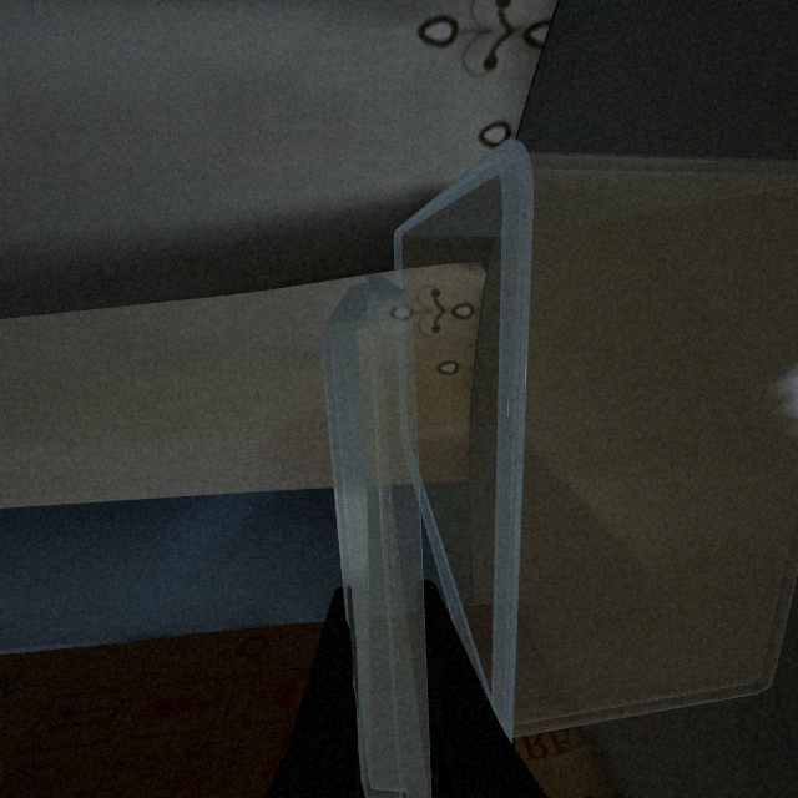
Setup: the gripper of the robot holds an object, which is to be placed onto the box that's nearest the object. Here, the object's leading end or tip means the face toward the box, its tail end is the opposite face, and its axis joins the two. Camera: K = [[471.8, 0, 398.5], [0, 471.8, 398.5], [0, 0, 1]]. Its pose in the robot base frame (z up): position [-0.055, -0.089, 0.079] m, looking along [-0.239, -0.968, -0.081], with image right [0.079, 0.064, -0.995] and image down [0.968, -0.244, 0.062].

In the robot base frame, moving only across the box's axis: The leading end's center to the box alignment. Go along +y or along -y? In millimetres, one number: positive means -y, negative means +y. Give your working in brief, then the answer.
Move down in the image ≈ -19.0 mm, along [0.98, -0.21, 0.00]
Move farther from the camera ≈ -12.9 mm, along [-0.21, -0.98, 0.00]
y: -19.0 × -0.21 + -12.9 × -0.98 = 16.6 mm
Final answer: -16.6
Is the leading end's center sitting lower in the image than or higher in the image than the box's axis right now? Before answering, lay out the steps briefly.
Leading end at (393, 440), box at (421, 382)
Gap along the axis ≈ 9.3 mm
Pushed straight on, it lands at (420, 438)
Its miss has a component of 56.4 px down in the image
Scale that way ≈ 2.96 px/mm
Offset = 56.4 / 2.96 = 19.1 mm
Final answer: Lower
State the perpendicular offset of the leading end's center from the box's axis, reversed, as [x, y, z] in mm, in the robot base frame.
[-15.9, 16.6, 0.0]
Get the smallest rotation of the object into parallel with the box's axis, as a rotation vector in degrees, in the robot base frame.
[-1, 0, 0]
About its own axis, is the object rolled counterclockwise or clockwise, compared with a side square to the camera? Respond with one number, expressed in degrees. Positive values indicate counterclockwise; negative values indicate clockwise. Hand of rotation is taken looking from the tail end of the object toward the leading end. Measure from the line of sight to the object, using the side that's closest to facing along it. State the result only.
-21
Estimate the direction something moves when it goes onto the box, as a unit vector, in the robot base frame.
[0.00, 0.00, -1.00]
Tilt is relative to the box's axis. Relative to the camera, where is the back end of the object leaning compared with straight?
Away from the camera
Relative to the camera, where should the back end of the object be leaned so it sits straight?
Toward the camera
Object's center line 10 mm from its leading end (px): (365, 442)
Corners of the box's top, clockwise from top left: (393, 230), (509, 132), (493, 768), (401, 440)
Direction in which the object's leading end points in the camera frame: [1.00, -0.07, 0.05]
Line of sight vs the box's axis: 82 deg
